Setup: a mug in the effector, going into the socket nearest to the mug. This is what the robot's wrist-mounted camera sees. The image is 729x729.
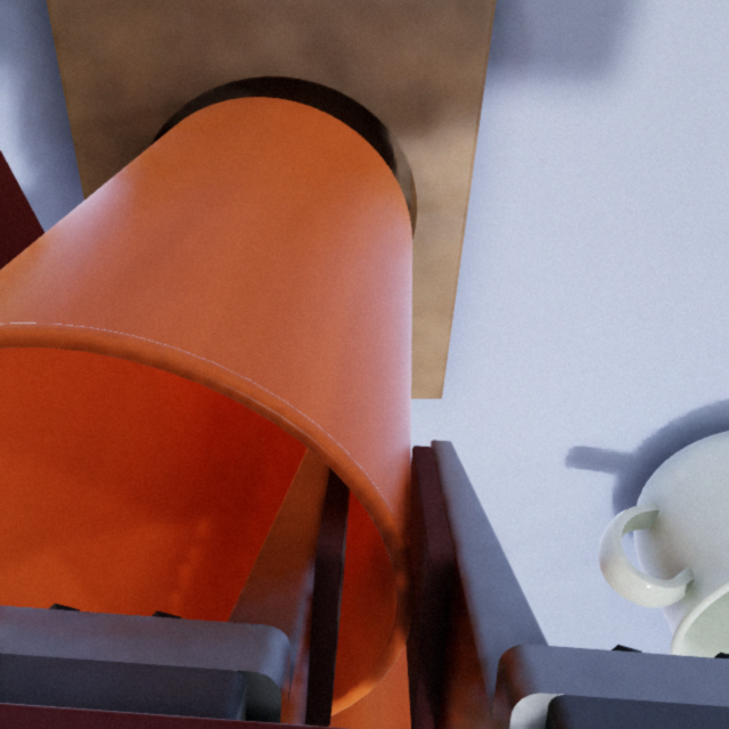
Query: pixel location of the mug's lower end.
(274, 235)
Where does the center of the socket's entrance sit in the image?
(279, 216)
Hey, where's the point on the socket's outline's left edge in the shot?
(137, 204)
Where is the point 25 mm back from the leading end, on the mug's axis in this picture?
(250, 286)
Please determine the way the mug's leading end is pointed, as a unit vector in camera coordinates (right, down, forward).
[0.11, -0.58, 0.80]
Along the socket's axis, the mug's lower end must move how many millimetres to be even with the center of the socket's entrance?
10.1 mm
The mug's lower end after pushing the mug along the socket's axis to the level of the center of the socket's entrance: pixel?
(275, 216)
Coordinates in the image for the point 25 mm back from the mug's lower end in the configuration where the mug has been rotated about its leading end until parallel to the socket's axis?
(270, 290)
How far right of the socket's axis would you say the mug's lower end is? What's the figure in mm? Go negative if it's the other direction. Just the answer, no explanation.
-1.0
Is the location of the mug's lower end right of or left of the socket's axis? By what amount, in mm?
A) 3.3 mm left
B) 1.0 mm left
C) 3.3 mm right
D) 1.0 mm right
B
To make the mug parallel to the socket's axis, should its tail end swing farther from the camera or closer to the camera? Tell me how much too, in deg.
1° farther
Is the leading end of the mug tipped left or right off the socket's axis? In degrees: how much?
10° right
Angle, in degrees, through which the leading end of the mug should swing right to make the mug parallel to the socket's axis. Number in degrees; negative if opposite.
-10
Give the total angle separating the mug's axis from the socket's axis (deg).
10
